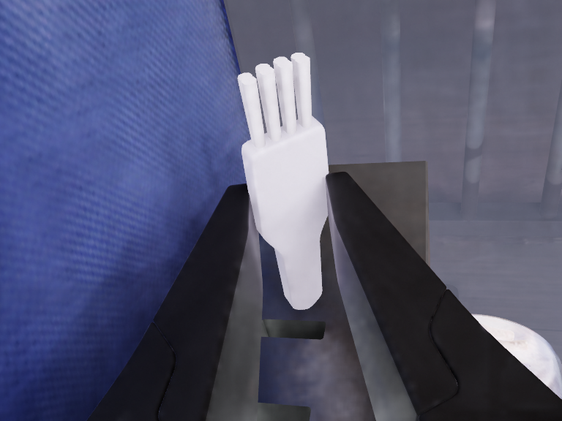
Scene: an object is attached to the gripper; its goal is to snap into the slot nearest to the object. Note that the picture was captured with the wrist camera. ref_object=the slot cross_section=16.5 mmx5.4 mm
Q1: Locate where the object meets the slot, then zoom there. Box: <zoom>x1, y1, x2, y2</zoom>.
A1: <zoom>150, 90, 470, 410</zoom>
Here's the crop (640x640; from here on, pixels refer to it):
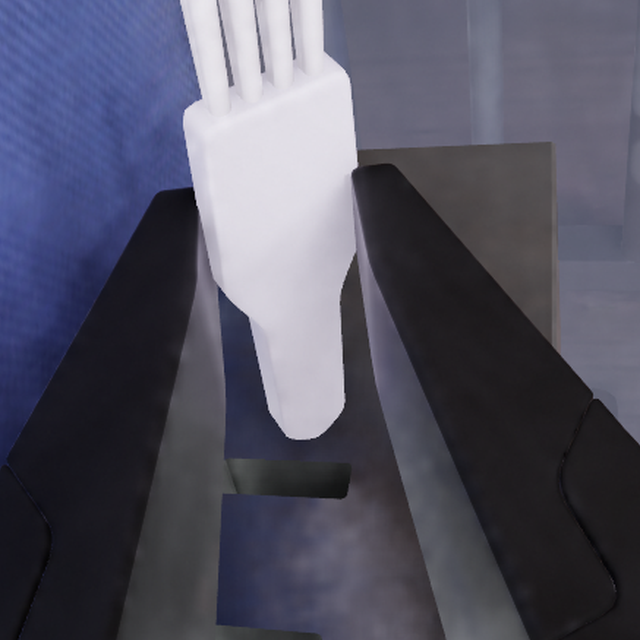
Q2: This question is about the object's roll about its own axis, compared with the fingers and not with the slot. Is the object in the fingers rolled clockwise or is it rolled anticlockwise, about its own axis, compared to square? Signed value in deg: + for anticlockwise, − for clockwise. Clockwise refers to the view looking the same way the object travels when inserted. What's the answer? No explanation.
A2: 26.1
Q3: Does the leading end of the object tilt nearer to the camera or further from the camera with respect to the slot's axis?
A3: Further
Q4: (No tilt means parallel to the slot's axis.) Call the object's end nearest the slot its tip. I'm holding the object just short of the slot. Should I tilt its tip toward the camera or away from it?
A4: Toward the camera.
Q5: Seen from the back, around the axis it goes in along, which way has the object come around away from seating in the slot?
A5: Counterclockwise
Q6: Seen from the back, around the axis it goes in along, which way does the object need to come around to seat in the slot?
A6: Clockwise
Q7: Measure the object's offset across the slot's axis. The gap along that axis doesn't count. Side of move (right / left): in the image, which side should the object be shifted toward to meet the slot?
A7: Left
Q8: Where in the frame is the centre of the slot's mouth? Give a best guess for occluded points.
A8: (283, 477)
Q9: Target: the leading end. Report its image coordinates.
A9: (309, 425)
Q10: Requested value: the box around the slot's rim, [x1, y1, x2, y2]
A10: [214, 457, 352, 499]
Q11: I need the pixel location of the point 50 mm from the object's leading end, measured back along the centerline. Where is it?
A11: (264, 82)
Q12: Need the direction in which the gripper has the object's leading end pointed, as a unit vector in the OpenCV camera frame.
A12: [0.11, 0.70, 0.71]
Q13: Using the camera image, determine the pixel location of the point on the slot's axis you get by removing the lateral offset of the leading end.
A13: (269, 430)
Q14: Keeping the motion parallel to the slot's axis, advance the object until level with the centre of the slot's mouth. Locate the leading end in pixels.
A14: (321, 473)
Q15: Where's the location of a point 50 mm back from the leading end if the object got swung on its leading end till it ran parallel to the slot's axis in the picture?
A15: (216, 52)
